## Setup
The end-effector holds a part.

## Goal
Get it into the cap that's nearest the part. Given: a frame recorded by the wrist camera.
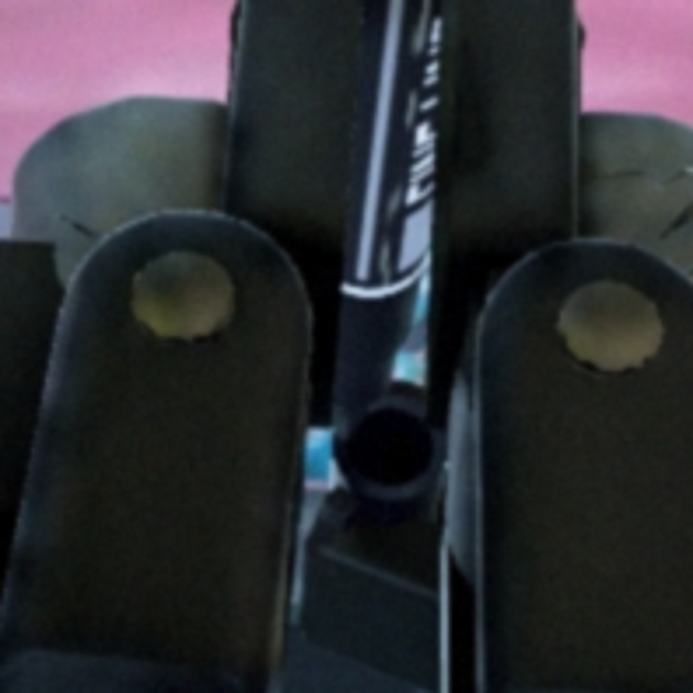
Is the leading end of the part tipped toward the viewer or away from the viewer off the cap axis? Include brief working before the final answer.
If it were straight, the part would be seen about 29° from end-on
It's seen about 23° from end-on
Its rear end leans 29 - 23 = 6° toward the viewer, so its leading end points away from the viewer
Final answer: away
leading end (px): (343, 435)
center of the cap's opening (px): (390, 446)
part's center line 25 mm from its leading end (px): (358, 320)
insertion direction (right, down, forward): [-0.07, 0.67, 0.74]
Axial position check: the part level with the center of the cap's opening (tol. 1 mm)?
yes
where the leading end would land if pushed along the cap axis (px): (342, 439)
